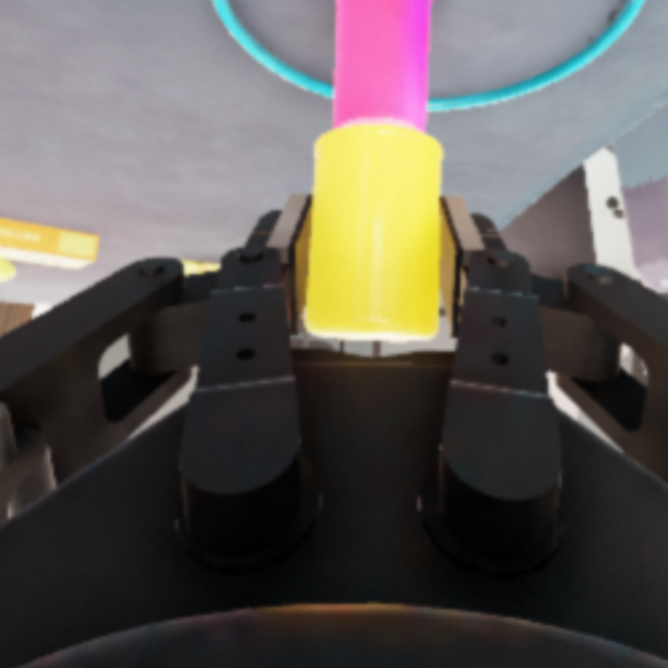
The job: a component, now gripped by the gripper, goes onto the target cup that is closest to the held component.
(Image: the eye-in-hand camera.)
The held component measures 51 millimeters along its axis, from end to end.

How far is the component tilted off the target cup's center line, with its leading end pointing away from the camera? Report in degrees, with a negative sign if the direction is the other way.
-1.1

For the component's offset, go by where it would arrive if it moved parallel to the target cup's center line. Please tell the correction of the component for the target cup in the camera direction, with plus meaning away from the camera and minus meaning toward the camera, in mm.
+4.7 mm

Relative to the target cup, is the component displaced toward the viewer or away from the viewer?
Toward the viewer

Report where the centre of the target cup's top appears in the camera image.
(379, 139)

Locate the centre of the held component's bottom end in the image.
(378, 151)

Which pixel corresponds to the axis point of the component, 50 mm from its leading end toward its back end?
(371, 330)

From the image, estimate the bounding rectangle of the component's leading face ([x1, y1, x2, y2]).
[314, 123, 442, 173]

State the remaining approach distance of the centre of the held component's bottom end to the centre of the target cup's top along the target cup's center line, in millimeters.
6.1 mm

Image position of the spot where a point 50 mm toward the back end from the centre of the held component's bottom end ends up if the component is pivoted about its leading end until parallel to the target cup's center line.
(371, 330)

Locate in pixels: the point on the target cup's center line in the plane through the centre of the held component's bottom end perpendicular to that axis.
(378, 157)

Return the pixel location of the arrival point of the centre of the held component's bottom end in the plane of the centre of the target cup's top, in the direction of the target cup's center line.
(378, 132)

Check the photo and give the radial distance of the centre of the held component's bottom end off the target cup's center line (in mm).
4.7 mm
